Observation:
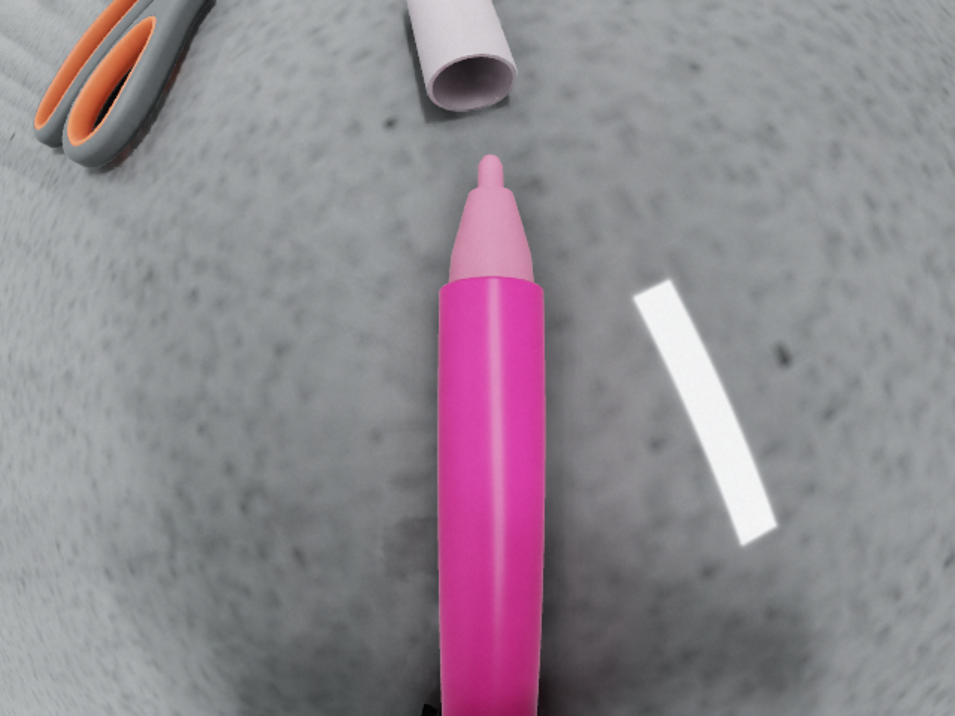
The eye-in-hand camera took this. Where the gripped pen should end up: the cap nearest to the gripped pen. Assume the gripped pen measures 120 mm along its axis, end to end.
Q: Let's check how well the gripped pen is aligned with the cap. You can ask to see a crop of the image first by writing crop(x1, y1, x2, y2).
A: crop(340, 70, 680, 410)
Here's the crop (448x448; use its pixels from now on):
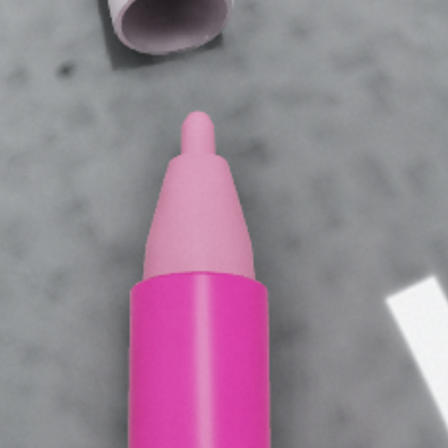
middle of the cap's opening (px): [174, 18]
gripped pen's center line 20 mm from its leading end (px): [199, 267]
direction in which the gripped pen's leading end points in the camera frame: [0.00, -0.99, 0.11]
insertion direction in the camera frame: [-0.21, -0.97, 0.13]
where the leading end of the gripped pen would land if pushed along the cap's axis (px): [173, 27]
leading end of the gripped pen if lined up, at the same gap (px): [199, 108]
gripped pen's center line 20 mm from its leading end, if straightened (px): [235, 263]
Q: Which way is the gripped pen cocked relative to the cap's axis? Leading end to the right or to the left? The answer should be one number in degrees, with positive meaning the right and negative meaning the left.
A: 12
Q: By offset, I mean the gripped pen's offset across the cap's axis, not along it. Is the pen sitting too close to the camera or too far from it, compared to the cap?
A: Too far
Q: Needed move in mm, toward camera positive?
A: 2 mm
